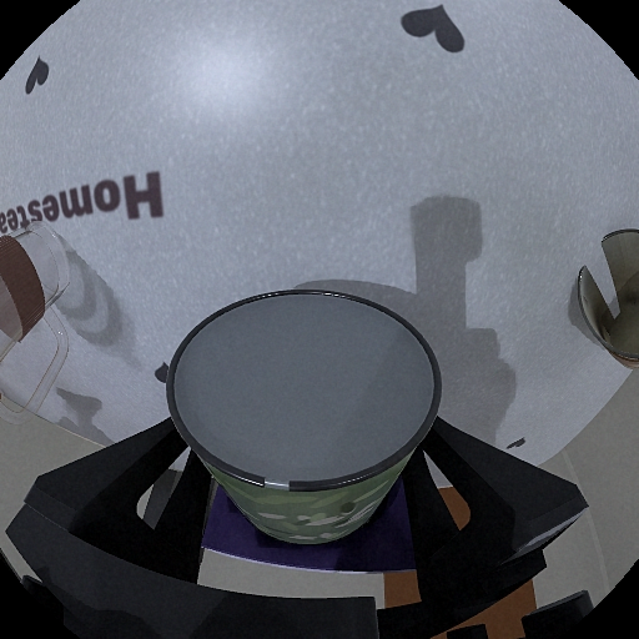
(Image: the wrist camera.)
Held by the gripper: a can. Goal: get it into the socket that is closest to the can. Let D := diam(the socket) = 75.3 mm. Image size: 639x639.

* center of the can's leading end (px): (307, 473)
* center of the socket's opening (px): (328, 465)
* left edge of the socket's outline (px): (253, 461)
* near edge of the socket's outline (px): (327, 537)
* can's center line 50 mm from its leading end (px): (304, 415)
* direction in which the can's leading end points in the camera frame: [-0.02, 0.82, 0.57]
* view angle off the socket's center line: 24.0°
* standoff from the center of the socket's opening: 4 mm
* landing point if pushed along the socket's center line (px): (307, 476)
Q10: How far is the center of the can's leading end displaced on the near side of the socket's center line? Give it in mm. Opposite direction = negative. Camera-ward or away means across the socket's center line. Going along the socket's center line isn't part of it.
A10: 6
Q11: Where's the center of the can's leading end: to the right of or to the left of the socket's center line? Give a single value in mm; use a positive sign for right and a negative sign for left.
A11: -10
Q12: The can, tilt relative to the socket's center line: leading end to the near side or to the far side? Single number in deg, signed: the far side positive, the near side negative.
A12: -0.7
